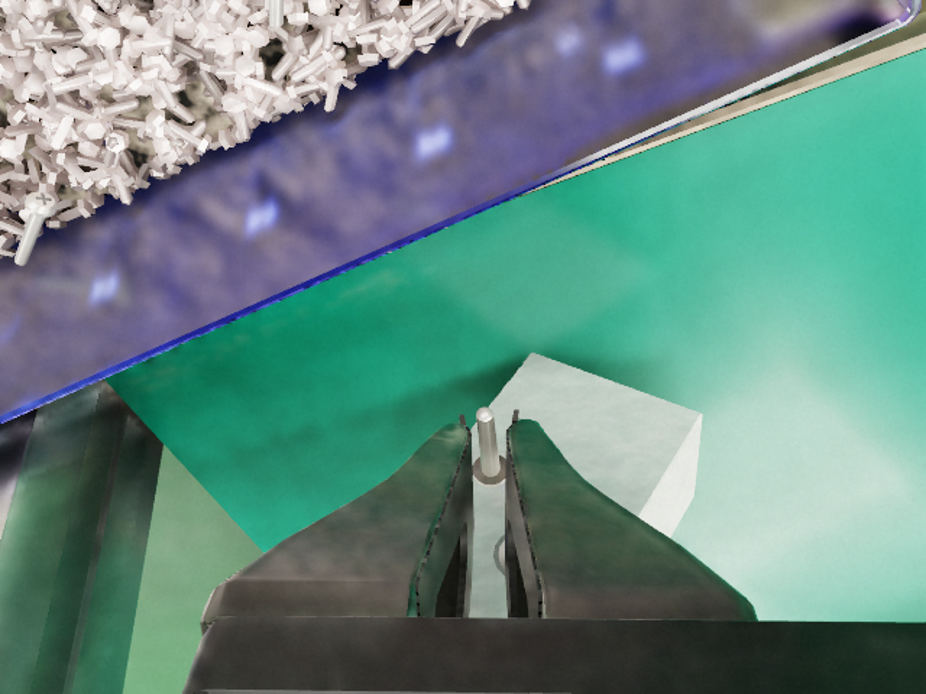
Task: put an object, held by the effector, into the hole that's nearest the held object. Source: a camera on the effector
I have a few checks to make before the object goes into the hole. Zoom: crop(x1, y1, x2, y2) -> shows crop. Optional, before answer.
crop(340, 350, 640, 650)
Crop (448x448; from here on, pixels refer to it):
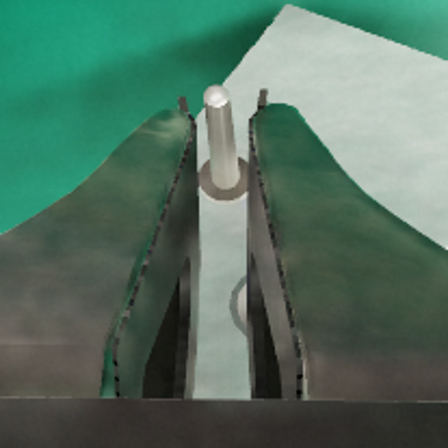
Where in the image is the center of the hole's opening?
(280, 303)
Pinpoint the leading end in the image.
(226, 187)
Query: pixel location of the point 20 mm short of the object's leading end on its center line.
(216, 89)
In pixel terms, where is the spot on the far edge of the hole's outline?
(276, 268)
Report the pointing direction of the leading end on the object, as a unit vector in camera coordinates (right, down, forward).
[0.07, 0.59, 0.81]
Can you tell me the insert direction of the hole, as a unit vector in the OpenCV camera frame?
[0.08, 0.72, 0.69]
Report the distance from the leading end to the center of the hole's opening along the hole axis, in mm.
22.5 mm
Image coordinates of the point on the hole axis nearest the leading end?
(271, 183)
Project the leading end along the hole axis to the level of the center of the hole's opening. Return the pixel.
(238, 307)
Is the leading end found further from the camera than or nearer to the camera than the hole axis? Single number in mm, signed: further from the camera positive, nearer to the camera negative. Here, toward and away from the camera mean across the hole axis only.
-0.1
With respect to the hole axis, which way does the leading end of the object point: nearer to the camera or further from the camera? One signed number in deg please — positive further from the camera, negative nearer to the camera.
10
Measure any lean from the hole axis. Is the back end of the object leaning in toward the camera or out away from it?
toward
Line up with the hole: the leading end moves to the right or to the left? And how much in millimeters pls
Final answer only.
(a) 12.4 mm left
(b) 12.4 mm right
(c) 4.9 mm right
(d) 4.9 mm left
c
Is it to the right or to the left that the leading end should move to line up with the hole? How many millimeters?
right, 4.9 mm
